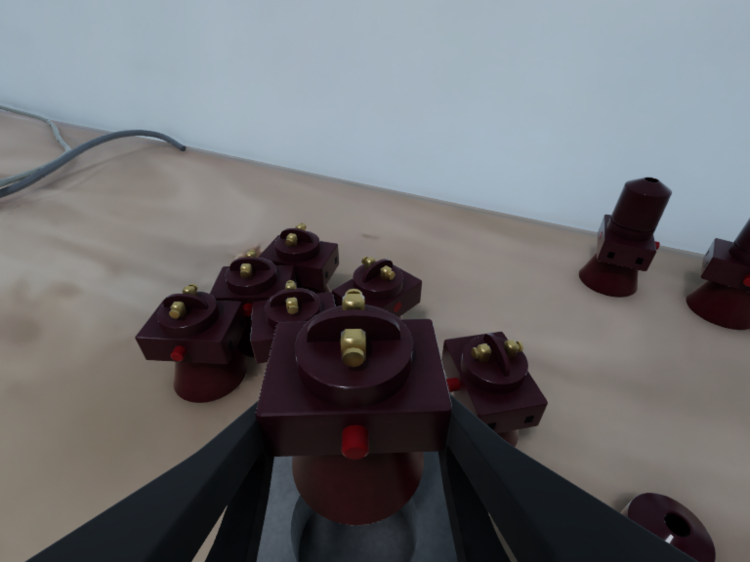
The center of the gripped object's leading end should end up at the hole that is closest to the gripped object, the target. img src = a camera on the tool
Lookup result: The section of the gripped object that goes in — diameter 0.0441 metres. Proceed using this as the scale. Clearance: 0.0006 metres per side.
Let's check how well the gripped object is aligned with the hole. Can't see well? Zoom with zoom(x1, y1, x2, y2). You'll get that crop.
zoom(180, 170, 550, 540)
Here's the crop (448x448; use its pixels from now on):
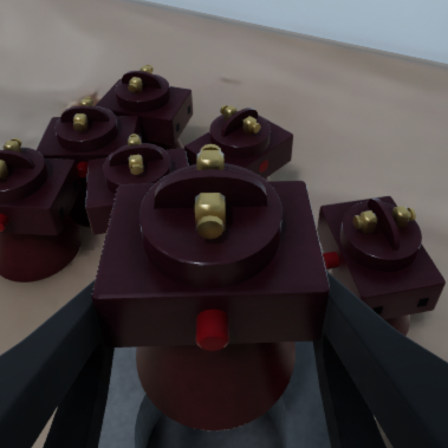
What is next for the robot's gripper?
Move the gripped object 2 mm to the left and 10 mm toward the viewer. Then push it straight in.
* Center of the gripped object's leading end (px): (216, 346)
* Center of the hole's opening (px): (212, 424)
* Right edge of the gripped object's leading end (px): (293, 339)
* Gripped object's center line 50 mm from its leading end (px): (211, 221)
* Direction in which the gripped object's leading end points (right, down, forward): [-0.01, 0.81, 0.59]
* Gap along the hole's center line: 26 mm
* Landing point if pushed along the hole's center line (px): (218, 390)
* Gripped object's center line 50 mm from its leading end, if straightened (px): (210, 223)
